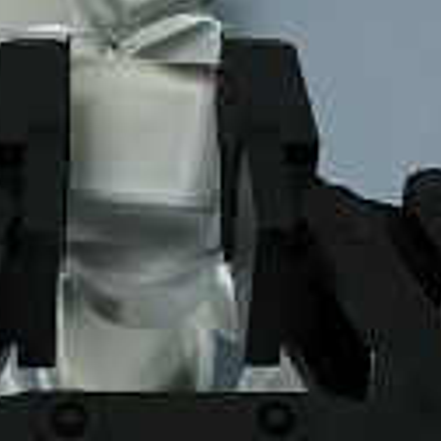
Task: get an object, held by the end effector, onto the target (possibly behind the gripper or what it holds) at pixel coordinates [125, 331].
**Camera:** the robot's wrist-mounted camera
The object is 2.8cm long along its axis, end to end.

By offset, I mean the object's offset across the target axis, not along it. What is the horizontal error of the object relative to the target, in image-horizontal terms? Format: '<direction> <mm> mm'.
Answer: right 2.8 mm
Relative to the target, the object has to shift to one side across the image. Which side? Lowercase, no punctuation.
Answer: left
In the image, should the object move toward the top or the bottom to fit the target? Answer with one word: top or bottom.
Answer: bottom
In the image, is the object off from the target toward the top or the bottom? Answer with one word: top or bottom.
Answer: top
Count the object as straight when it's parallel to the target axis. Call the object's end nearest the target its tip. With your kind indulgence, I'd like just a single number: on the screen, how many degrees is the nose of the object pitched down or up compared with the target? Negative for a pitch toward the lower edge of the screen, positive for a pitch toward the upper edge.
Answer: -15°
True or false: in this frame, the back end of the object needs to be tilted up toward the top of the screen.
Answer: False
